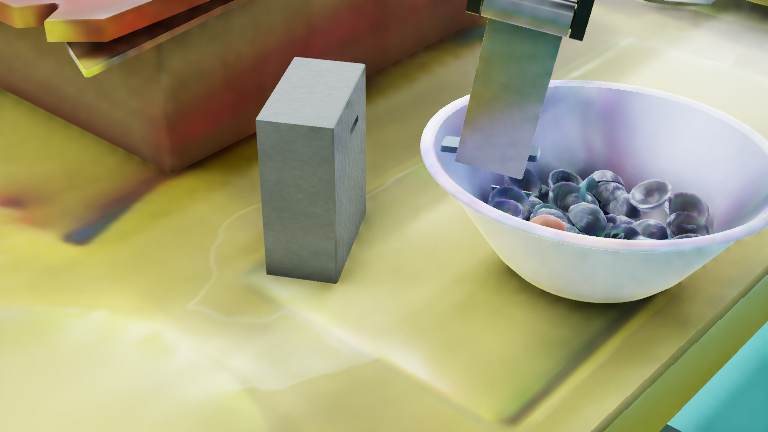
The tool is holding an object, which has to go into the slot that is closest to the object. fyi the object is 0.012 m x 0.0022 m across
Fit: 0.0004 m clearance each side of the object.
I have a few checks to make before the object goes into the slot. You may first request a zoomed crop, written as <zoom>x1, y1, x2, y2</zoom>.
<zoom>280, 0, 610, 330</zoom>
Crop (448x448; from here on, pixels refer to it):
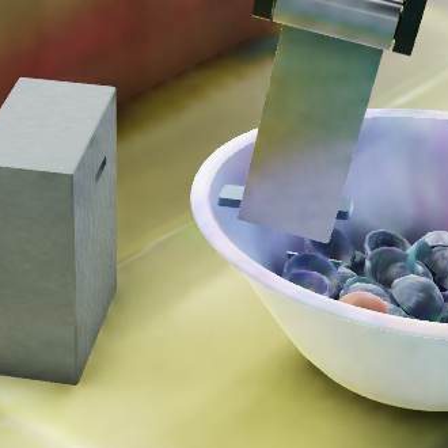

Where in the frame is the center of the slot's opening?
(100, 170)

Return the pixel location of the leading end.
(219, 194)

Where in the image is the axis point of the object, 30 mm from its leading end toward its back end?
(334, 207)

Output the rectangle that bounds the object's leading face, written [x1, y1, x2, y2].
[215, 185, 224, 205]

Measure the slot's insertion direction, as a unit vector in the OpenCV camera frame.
[-0.98, -0.12, 0.17]

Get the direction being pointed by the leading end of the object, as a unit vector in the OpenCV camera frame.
[-0.97, -0.12, 0.20]

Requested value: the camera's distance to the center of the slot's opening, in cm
39.3 cm

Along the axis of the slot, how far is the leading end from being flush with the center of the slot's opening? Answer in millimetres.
32 mm

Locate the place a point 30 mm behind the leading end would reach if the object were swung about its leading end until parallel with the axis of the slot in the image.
(335, 207)

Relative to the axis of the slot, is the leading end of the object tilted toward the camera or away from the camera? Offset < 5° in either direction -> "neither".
neither

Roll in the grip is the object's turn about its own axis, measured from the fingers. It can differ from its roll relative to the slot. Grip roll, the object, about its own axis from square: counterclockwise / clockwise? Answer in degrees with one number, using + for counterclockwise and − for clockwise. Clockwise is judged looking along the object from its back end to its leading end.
-10

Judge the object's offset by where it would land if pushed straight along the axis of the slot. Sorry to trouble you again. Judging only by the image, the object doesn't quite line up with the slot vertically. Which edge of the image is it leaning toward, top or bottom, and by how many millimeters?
Bottom, 3 mm

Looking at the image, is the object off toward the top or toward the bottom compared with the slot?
It's off toward the bottom of the image.

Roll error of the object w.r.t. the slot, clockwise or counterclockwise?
Clockwise

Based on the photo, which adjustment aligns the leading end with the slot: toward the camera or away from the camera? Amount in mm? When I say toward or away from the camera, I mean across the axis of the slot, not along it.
Toward, 2 mm

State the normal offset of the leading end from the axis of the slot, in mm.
3 mm

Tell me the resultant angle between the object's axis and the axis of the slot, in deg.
2°
